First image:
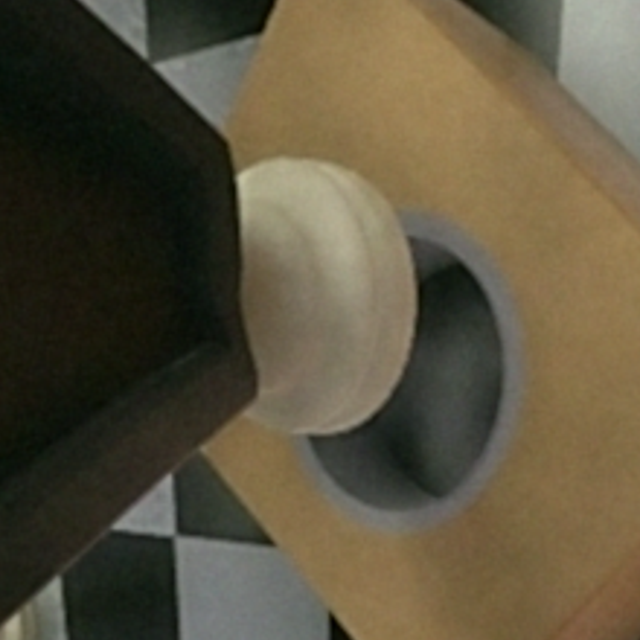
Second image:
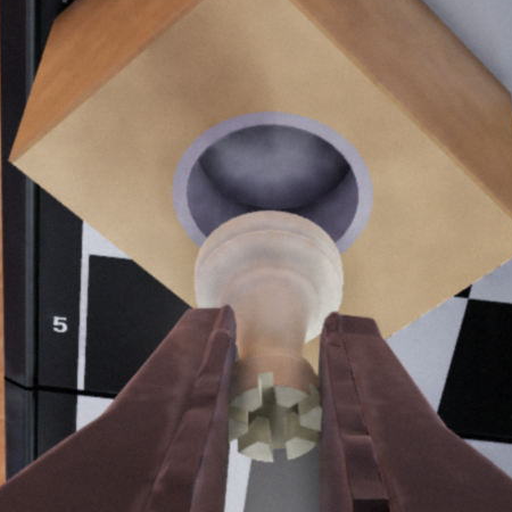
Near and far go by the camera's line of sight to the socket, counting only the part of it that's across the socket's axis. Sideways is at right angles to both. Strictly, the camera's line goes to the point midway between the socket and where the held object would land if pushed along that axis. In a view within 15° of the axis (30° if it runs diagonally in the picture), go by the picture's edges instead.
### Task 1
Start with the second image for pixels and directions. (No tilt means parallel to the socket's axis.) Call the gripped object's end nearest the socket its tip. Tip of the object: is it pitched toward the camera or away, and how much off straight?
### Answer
Away, 3°
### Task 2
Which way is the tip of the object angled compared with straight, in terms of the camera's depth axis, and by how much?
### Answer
Away from the camera, 3°
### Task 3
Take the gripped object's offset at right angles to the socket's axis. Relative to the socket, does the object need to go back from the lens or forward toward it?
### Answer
Forward toward the lens, 5 mm.
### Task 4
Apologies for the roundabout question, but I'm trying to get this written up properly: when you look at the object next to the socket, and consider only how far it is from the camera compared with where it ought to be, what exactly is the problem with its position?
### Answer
It's too far from the camera
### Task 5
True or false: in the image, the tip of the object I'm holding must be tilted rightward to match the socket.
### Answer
True
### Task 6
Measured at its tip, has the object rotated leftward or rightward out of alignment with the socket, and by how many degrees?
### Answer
Leftward, 3°
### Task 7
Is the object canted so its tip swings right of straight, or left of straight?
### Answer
Left
